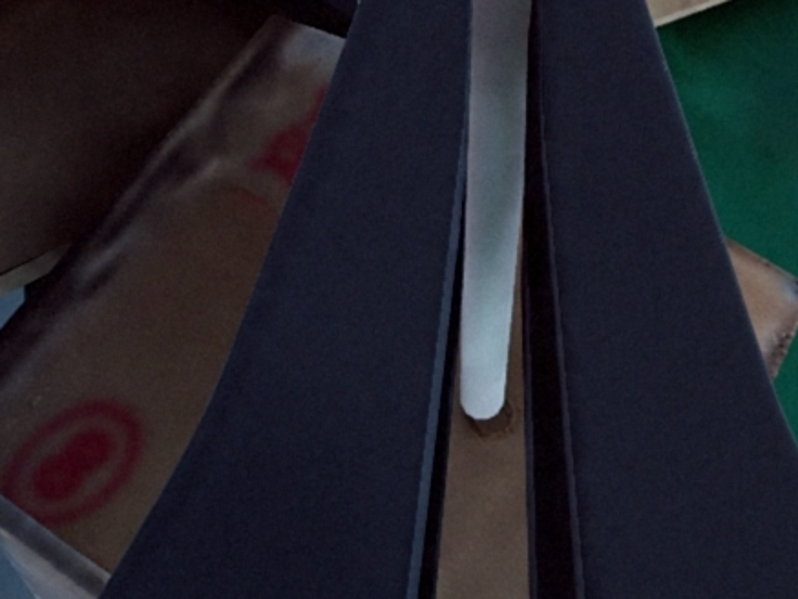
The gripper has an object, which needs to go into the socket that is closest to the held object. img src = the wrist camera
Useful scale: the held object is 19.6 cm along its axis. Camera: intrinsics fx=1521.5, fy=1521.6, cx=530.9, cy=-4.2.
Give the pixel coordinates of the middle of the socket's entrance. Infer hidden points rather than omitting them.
[492, 413]

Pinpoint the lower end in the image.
[482, 399]

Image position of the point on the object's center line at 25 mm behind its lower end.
[485, 332]

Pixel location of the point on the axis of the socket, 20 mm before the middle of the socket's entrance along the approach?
[507, 351]

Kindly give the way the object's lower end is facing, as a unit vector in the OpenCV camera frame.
[-0.04, 0.49, 0.87]

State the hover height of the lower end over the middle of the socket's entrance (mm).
4.9

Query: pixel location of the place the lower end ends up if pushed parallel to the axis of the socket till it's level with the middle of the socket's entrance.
[478, 413]

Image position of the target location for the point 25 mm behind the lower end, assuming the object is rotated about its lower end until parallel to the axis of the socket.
[500, 315]

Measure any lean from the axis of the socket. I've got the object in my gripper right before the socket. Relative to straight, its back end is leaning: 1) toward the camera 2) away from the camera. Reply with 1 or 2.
1

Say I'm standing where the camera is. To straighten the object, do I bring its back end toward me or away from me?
Away

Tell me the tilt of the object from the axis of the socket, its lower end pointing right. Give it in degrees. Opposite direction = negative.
2.4

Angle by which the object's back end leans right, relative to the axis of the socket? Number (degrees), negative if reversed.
-2.4

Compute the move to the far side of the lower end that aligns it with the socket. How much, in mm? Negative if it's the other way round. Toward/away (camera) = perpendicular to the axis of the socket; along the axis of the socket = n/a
0.4
